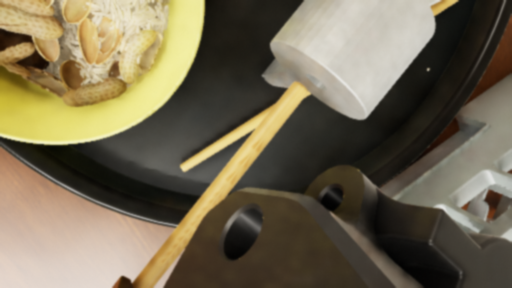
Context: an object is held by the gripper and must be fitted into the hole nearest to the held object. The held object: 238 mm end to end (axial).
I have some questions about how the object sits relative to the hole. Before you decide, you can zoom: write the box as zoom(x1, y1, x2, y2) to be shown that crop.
zoom(250, 30, 350, 130)
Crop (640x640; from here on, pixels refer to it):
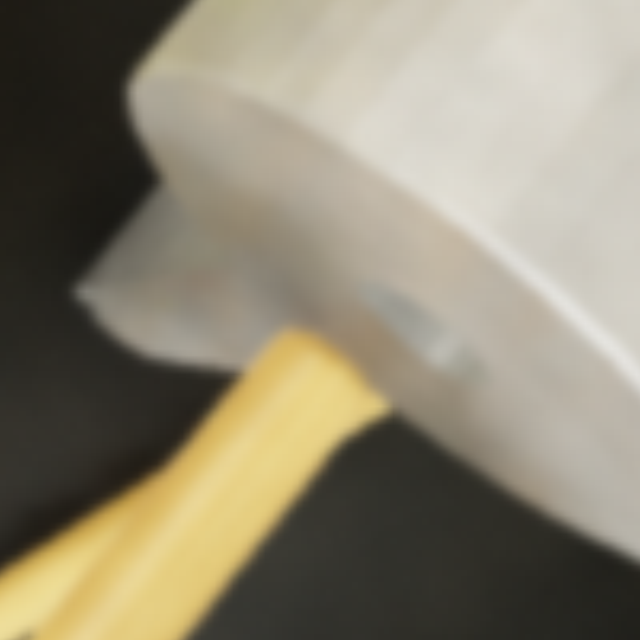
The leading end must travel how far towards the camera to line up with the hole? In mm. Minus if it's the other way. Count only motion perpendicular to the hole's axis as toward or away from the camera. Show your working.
Leading end at (332, 356), hole at (424, 334)
Gap along the axis ≈ 5.6 mm
Pushed straight in, it lands at (389, 285)
Its miss has a component of 15.8 px nearer to the camera
Scale that way ≈ 3.85 px/mm
Offset = 15.8 / 3.85 = 4.1 mm
Answer: -4.1
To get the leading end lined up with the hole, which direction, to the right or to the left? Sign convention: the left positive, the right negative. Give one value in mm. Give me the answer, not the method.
-3.6
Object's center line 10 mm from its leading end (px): (230, 483)
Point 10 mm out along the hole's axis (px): (324, 457)
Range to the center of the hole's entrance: 15.3 cm
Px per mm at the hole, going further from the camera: 3.7
